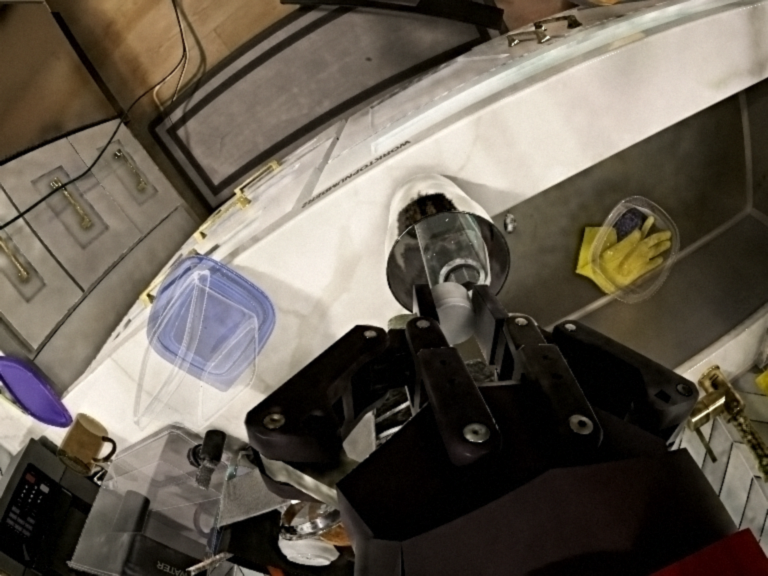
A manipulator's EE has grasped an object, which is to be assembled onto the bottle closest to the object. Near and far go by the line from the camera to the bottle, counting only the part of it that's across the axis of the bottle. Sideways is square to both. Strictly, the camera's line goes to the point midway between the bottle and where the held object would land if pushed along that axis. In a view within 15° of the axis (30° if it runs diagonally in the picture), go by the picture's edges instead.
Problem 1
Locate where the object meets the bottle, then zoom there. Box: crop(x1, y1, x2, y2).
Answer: crop(380, 240, 510, 370)
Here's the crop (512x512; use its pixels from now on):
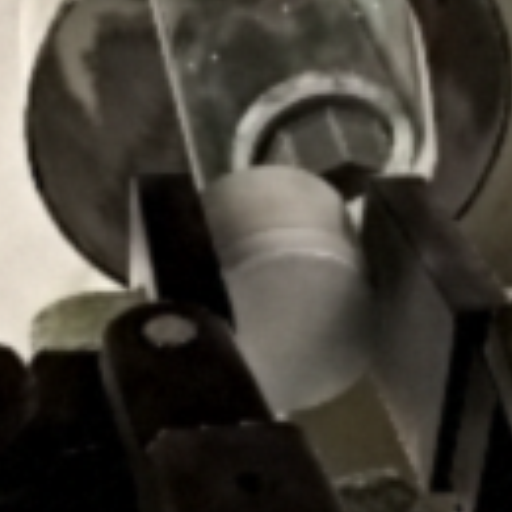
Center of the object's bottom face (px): [261, 244]
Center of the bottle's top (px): [345, 213]
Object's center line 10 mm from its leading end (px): [274, 292]
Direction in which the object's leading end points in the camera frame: [-0.01, -0.53, 0.85]
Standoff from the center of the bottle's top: 0.16 cm
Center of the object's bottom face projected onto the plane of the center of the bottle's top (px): [259, 236]

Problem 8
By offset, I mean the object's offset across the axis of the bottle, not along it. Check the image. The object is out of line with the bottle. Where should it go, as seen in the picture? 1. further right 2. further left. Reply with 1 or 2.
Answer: 1

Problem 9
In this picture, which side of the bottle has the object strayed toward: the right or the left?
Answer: It has strayed toward the left.

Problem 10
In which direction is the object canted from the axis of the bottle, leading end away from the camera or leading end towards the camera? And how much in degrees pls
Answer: 1.6° away

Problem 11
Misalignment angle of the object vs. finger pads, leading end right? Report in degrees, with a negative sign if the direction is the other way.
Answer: 0.0
